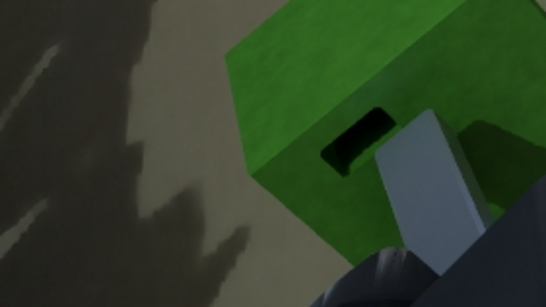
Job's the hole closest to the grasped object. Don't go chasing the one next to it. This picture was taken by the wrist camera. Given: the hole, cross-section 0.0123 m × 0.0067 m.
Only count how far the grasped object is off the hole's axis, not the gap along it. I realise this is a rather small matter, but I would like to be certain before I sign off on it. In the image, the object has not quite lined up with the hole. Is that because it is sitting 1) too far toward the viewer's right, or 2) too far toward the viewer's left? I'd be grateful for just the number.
1
